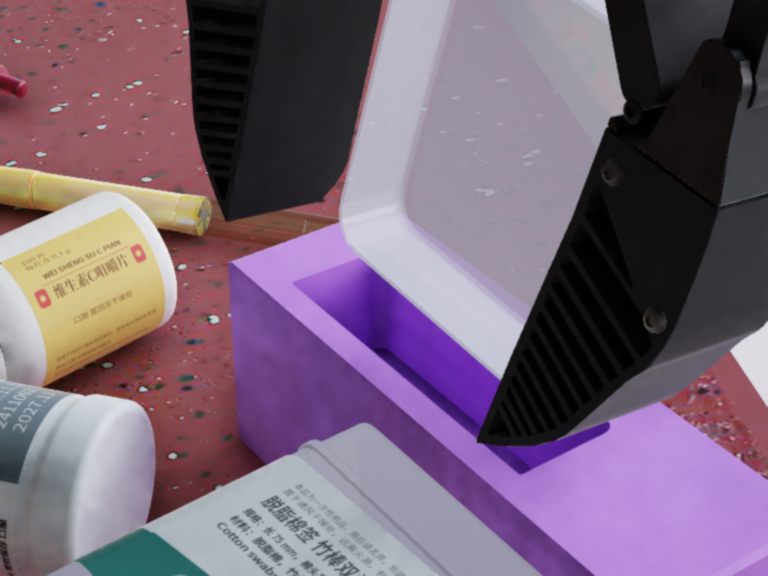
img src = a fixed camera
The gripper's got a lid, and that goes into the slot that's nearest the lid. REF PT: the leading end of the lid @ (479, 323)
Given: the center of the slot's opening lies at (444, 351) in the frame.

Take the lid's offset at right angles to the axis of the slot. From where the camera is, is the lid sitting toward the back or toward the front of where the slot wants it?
front
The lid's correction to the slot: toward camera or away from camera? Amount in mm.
Away from camera, 7 mm.
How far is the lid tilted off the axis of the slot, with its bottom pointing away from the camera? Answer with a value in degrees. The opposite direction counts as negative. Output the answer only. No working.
0.3
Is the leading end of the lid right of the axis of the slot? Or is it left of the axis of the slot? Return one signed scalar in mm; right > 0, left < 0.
7
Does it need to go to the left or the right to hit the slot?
left
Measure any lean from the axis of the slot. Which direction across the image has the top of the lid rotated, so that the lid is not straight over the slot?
Right
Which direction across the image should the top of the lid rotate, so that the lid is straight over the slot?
Left
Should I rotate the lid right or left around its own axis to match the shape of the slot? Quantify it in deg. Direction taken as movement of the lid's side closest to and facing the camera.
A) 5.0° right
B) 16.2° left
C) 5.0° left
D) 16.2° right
C
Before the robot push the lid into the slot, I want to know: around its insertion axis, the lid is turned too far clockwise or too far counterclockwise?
Too far counterclockwise
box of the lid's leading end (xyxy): [342, 225, 626, 436]
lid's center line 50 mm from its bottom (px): (551, 95)
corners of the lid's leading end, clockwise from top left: (342, 243), (406, 225), (626, 409), (562, 436)
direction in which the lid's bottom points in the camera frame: [-0.22, 0.80, 0.56]
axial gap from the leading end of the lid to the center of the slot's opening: 12 mm
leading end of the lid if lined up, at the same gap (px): (445, 301)
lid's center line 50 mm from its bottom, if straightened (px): (488, 86)
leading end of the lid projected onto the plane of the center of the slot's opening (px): (477, 374)
